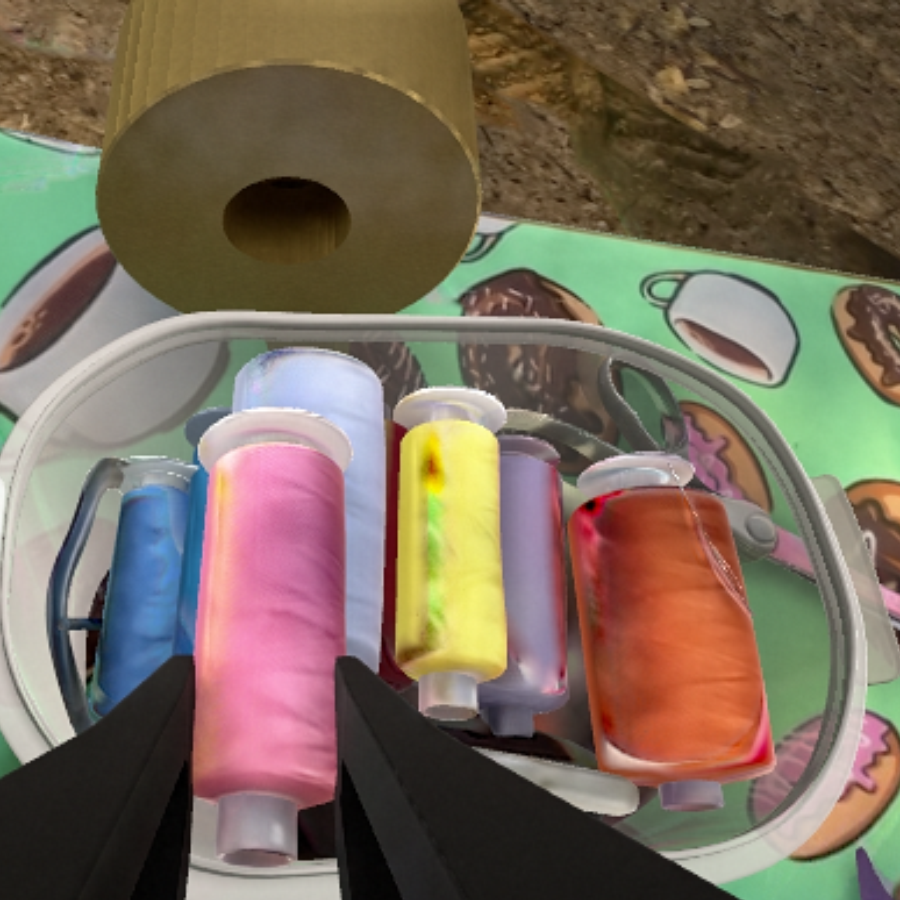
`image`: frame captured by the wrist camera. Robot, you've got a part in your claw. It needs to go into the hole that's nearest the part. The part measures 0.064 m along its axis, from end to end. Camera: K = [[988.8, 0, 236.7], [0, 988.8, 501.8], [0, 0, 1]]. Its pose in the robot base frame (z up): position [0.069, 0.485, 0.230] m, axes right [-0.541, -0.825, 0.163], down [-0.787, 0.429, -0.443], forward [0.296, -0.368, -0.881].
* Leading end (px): [275, 450]
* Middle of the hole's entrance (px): [286, 223]
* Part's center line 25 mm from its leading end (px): [269, 588]
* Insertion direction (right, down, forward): [0.05, -0.89, 0.46]
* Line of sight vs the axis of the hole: 47°
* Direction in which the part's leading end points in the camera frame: [0.05, -0.85, 0.53]
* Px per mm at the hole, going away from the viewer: 3.4
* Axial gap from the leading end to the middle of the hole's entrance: 64.0 mm
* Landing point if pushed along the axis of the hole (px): [284, 160]
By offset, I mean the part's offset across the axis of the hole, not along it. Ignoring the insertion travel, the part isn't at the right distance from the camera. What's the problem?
It's too close to the camera.
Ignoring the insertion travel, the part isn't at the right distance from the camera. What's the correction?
Move it farther from the camera.
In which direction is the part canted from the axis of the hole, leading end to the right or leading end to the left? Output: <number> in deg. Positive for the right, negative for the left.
0
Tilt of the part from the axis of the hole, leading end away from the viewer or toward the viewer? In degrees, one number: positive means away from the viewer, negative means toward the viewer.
5
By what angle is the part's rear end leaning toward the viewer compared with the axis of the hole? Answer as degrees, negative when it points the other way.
5
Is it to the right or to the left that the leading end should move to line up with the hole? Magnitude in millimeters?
0.7 mm right
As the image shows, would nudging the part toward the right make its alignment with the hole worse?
No
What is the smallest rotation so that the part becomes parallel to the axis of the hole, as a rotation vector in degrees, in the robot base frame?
[-3, -4, 1]
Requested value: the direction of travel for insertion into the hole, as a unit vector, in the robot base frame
[0.81, -0.59, 0.00]
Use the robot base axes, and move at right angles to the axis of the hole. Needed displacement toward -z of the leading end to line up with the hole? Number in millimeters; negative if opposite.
16.5
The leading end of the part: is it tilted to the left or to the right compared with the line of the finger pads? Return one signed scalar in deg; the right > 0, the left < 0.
2
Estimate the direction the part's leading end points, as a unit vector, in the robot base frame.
[0.80, -0.60, -0.09]
